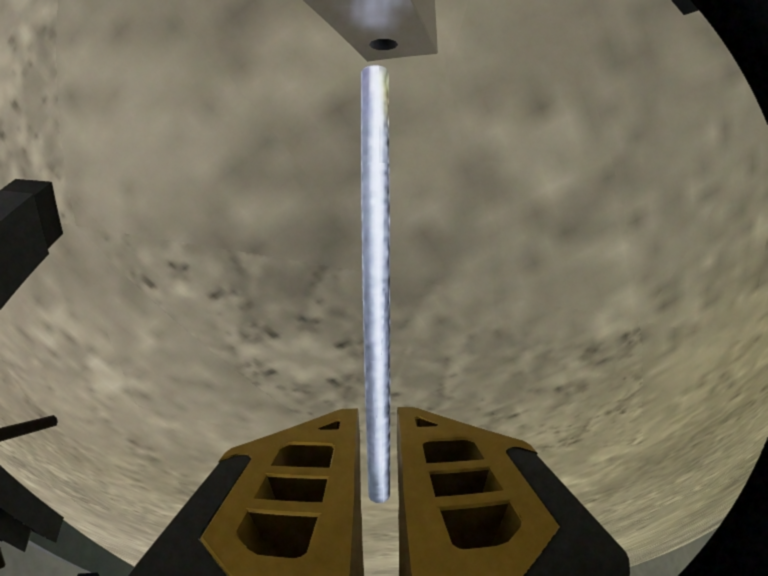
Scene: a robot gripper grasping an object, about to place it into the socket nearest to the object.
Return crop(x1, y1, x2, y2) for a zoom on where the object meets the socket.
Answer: crop(260, 0, 480, 220)
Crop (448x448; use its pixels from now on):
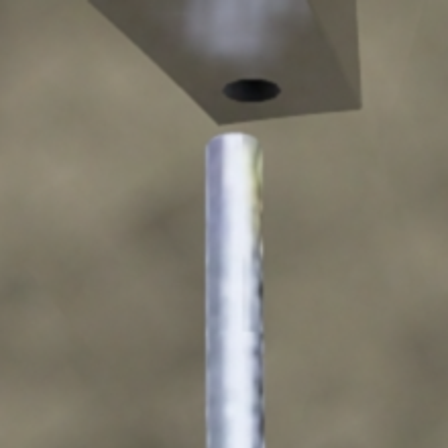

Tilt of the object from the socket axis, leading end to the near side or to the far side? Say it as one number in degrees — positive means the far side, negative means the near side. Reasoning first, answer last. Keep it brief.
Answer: If it were straight, the object would be seen about 68° from end-on
It's seen about 69° from end-on
Its rear end leans 69 - 68 = 1° to the far side, so its leading end points to the near side
Answer: -1

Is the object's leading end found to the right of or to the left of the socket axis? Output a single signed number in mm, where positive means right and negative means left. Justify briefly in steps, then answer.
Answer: Leading end at (233, 141), socket at (251, 90)
Gap along the axis ≈ 8.4 mm
Pushed straight in, it lands at (233, 76)
Its miss has a component of 18.2 px left
Scale that way ≈ 8.68 px/mm
Offset = 18.2 / 8.68 = 2.1 mm
Answer: -2.1

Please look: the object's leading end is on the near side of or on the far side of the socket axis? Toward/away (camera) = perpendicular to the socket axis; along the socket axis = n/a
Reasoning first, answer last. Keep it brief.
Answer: Leading end at (233, 141), socket at (251, 90)
Gap along the axis ≈ 8.4 mm
Pushed straight in, it lands at (233, 76)
Its miss has a component of 14.2 px to the near side
Scale that way ≈ 3.56 px/mm
Offset = 14.2 / 3.56 = 4.0 mm
Answer: near side
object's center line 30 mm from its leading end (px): (235, 402)
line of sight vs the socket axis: 64°
